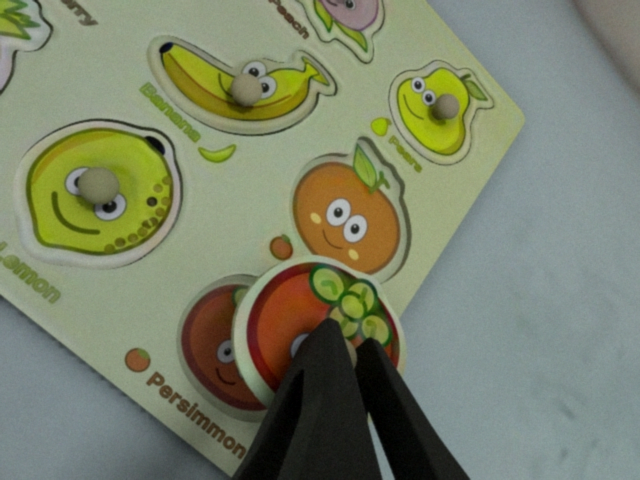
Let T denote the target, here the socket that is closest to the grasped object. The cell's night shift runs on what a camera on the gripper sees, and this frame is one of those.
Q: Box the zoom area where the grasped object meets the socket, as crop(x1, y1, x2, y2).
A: crop(60, 130, 410, 480)
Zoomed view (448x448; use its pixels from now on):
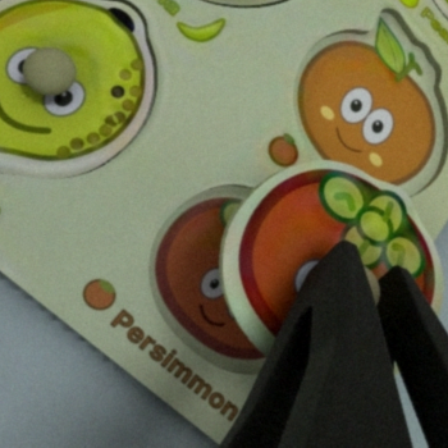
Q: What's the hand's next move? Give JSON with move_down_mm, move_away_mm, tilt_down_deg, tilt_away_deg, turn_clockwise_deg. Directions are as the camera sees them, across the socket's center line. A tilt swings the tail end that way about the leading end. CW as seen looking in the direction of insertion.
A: {"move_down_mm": 1.7, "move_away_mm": -8.5, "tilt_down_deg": -7, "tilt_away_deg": 3, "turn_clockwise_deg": 0}
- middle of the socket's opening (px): (247,278)
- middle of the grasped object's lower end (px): (334,271)
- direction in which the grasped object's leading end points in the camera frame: [-0.36, 0.08, 0.93]
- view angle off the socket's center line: 17 deg
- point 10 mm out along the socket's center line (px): (258,278)
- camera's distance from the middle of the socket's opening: 17.3 cm
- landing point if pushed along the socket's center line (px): (276,272)
